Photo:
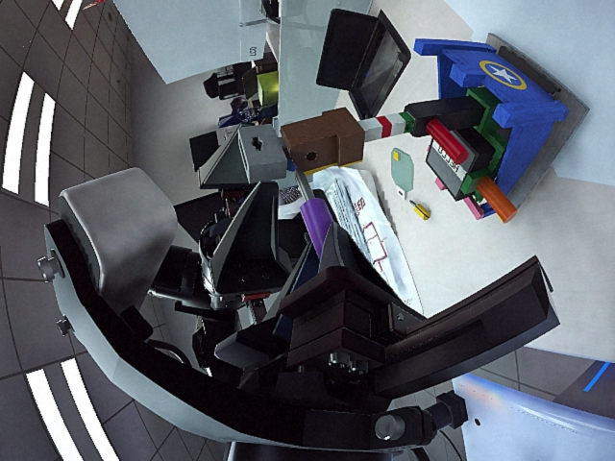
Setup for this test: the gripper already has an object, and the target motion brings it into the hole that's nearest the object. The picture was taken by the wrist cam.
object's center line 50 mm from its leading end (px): [323, 233]
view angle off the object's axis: 51°
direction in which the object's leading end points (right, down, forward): [-0.32, -0.83, 0.46]
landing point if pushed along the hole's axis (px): [295, 165]
